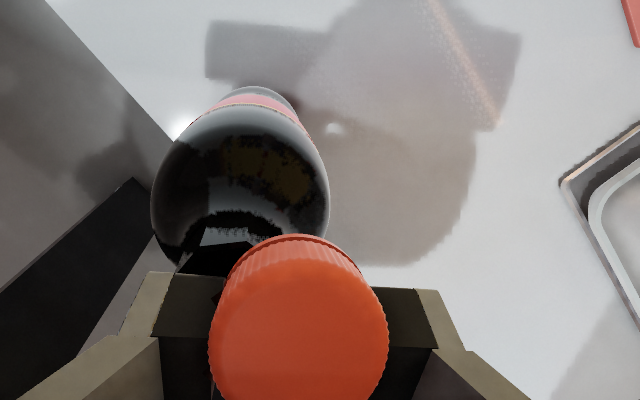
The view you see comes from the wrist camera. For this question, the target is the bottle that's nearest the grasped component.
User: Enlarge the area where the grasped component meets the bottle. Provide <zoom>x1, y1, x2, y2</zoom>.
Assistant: <zoom>70, 10, 460, 400</zoom>
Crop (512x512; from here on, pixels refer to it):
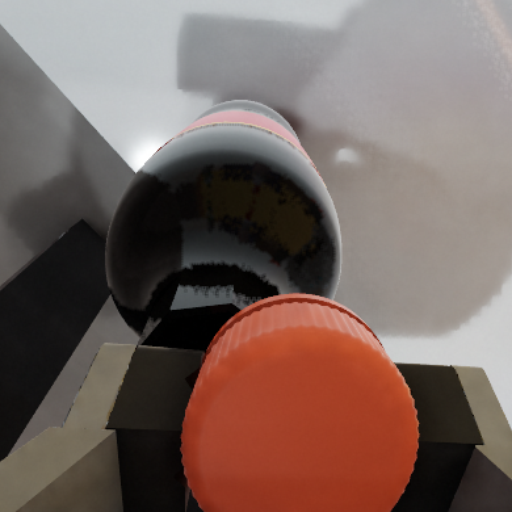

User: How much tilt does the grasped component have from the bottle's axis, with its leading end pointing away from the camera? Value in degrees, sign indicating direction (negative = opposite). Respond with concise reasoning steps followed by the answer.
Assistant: If it were straight, the grasped component would be seen about 34° from end-on
It's seen about 20° from end-on
Its back end leans 34 - 20 = 14° toward the camera, so its leading end points away from the camera
Final answer: 14

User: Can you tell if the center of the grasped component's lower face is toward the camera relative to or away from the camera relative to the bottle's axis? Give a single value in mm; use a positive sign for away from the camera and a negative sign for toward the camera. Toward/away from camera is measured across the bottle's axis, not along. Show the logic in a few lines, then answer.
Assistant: Leading end at (295, 387), bottle at (211, 370)
Gap along the axis ≈ 5.0 mm
Pushed straight on, it lands at (293, 369)
Its miss has a component of 0.7 px away from the camera
Scale that way ≈ 5.2 px/mm
Offset = 0.7 / 5.2 = 0.1 mm
Final answer: 0.1

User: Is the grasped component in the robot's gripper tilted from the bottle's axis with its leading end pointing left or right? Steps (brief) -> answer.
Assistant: Leading end at (295, 387)
20 mm back along its center line: (303, 443)
If it were straight, that would be at (306, 480)
The difference has a component of 4.4 px left
At about 8.11 px/mm, that's 4.4 / 8.11 = 0.5 mm
Its back end leans asin(0.5 / 20) = 1° that way, so its leading end points right
Final answer: right
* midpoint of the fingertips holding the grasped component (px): (294, 379)
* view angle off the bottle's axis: 32°
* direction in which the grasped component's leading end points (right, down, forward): [-0.11, -0.08, 0.99]
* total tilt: 15°
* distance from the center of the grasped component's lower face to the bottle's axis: 13.4 mm
